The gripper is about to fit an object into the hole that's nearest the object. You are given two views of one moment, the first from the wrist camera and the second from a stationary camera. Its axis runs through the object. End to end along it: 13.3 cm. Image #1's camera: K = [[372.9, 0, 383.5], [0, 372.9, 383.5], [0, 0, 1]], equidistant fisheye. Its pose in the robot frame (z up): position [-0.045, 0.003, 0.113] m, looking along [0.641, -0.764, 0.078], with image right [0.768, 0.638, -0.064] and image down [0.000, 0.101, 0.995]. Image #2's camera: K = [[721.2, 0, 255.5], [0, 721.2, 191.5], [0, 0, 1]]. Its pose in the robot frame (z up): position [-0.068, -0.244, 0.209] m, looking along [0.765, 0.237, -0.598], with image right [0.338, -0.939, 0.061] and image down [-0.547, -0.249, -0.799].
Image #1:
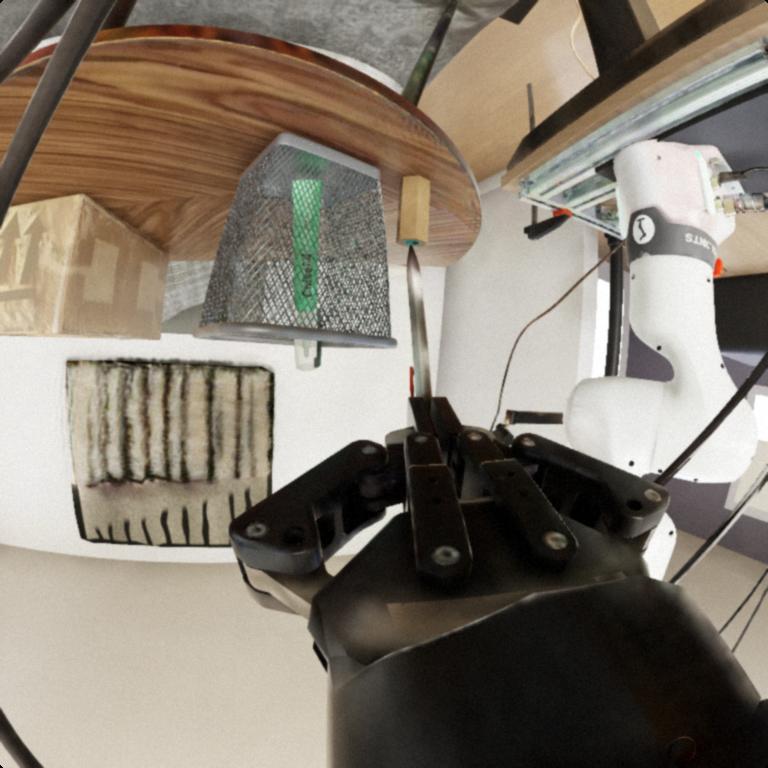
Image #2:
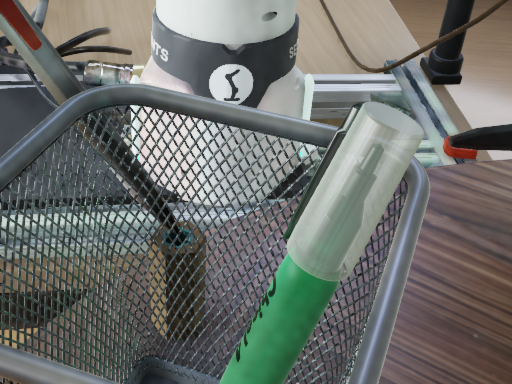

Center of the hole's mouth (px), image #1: (411, 242)
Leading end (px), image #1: (410, 245)
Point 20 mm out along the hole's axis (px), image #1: (409, 273)
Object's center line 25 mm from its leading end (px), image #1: (413, 275)
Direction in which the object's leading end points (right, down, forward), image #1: [-0.03, -0.91, 0.41]
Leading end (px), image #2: (178, 234)
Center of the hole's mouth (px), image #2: (177, 237)
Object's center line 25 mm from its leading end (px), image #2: (141, 186)
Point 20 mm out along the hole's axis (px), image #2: (177, 192)
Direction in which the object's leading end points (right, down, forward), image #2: [0.42, 0.67, 0.61]
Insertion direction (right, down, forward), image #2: [-0.06, 0.80, 0.60]
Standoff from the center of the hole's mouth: 2 mm
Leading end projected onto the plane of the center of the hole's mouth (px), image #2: (178, 237)
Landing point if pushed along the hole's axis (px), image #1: (411, 242)

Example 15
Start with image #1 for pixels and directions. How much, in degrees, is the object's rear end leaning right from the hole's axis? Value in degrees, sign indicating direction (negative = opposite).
+6

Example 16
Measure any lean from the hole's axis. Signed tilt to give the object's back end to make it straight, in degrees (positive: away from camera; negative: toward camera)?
+28°

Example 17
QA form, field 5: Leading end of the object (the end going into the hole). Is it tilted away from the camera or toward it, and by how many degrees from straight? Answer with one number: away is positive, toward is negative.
28°
